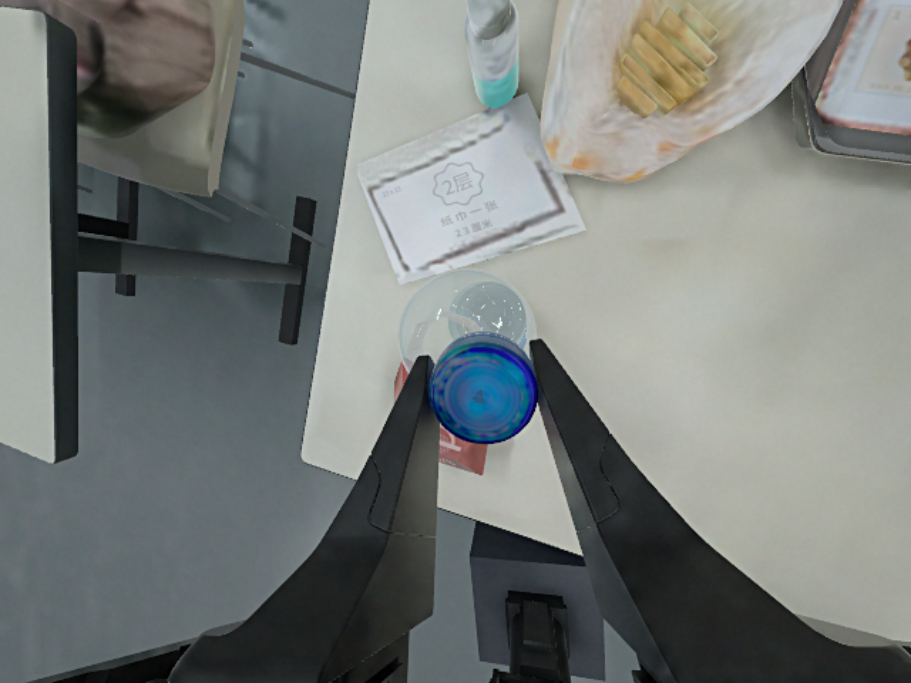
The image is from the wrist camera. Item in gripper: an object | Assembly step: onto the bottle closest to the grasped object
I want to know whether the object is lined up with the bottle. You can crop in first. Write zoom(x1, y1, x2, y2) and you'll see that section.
zoom(360, 270, 640, 550)
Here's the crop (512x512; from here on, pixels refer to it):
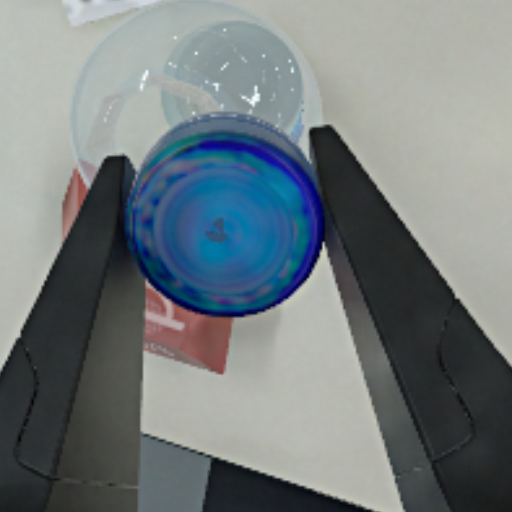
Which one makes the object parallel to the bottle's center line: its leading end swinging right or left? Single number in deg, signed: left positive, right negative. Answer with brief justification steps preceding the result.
Leading end at x=225, y=196
10 mm back along its center line: x=223, y=218
If it were straight, that would be at x=218, y=212
The difference has a component of 4.8 px right
At about 6.04 px/mm, that's 4.8 / 6.04 = 0.8 mm
Its rear end leans asin(0.8 / 10) = 5° that way, so its leading end points left
Answer: -5
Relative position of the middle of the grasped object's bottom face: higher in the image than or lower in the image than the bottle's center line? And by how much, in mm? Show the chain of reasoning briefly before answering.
Leading end at x=225, y=196, bottle at x=153, y=148
Gap along the axis ≈ 5.0 mm
Pushed straight on, it lands at x=228, y=189
Its miss has a component of 37.7 px down in the image
Scale that way ≈ 5.07 px/mm
Offset = 37.7 / 5.07 = 7.4 mm
Answer: lower, 7.4 mm
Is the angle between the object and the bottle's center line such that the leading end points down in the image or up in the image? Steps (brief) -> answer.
Leading end at x=225, y=196
10 mm back along its center line: x=223, y=218
If it were straight, that would be at x=218, y=212
The difference has a component of 5.6 px down in the image
At about 5.84 px/mm, that's 5.6 / 5.84 = 1.0 mm
Its rear end leans asin(1.0 / 10) = 6° that way, so its leading end points up in the image
Answer: up
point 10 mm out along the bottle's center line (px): x=140, y=159
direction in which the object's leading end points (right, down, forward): [0.12, -0.25, 0.96]
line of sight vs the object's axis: 21°
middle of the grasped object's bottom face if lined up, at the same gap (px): x=147, y=153
